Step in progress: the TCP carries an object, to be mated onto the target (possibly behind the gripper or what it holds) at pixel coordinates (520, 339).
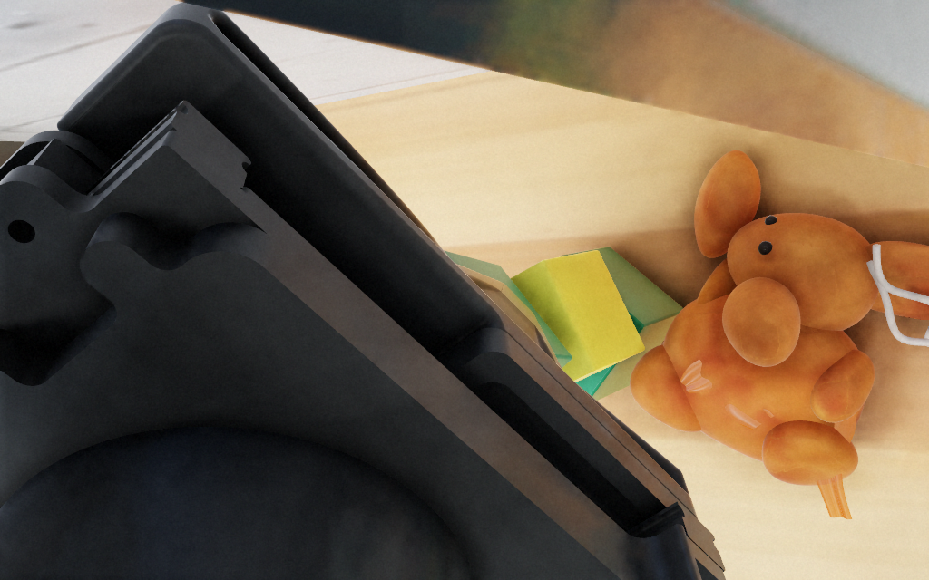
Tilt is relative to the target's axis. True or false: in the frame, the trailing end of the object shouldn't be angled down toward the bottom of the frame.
False
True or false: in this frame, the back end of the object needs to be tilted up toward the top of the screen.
False
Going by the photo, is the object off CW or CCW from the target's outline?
It's off 18° CCW.
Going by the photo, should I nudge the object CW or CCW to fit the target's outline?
Nudge it 18° CW.
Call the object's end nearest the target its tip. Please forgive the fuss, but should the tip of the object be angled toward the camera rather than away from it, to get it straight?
Yes
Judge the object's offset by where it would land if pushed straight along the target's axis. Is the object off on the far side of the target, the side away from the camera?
Yes
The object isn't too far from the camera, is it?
Yes, it is.
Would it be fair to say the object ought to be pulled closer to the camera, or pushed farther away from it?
pulled
